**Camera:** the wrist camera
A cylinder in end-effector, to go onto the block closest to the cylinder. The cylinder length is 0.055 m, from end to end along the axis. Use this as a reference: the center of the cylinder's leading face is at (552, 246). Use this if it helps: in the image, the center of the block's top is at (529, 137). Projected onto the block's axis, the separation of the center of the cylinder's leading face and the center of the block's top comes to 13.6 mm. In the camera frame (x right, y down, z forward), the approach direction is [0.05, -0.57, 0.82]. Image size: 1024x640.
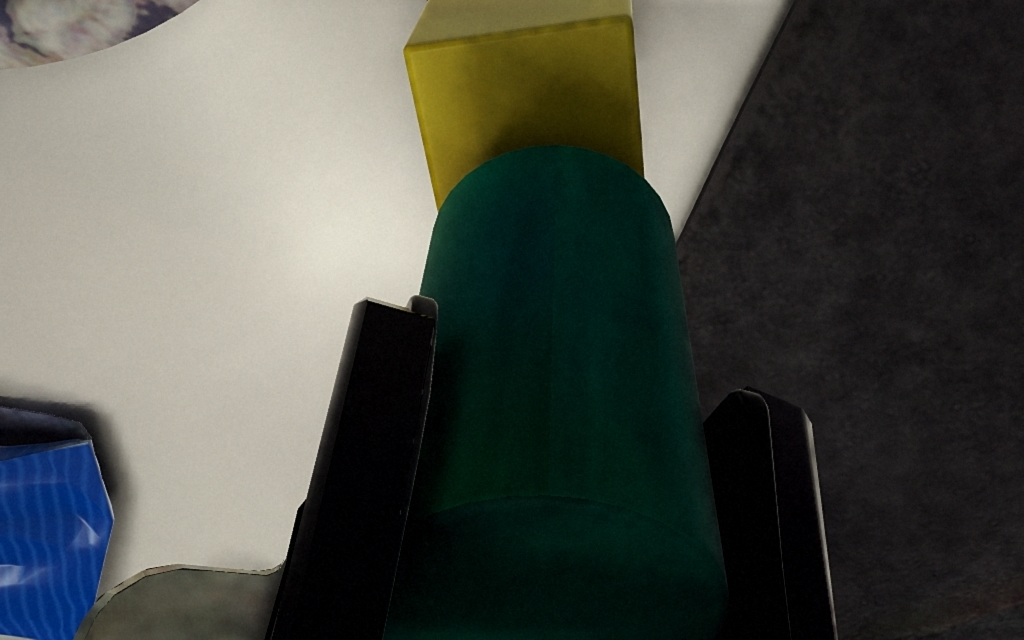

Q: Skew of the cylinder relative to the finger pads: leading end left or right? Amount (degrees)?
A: 1° right
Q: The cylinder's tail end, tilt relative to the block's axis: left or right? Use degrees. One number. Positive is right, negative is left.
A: 0
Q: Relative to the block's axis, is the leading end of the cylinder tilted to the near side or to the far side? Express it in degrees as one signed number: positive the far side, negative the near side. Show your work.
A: Leading end at (552, 246)
50 mm back along its center line: (546, 574)
If it were straight, that would be at (544, 544)
The difference has a component of 30.8 px to the far side
At about 7.83 px/mm, that's 30.8 / 7.83 = 3.9 mm
Its tail end leans asin(3.9 / 50) = 4° that way, so its leading end points to the near side
So: -4
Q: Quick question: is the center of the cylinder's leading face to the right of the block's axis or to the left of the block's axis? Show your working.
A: Leading end at (552, 246), block at (529, 137)
Gap along the axis ≈ 13.6 mm
Pushed straight on, it lands at (553, 197)
Its miss has a component of 26.5 px right
Scale that way ≈ 7.29 px/mm
Offset = 26.5 / 7.29 = 3.6 mm
So: right
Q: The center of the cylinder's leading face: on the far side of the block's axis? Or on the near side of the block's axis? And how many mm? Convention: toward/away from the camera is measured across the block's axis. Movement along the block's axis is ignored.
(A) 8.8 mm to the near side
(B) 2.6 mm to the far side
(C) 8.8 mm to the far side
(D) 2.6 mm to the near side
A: C
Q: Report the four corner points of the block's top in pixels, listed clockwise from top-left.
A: (401, 42), (633, 15), (645, 223), (440, 242)
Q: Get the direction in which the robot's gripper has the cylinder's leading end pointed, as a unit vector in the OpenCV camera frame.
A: [0.04, -0.63, 0.77]
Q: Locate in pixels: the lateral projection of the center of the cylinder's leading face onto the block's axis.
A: (526, 183)
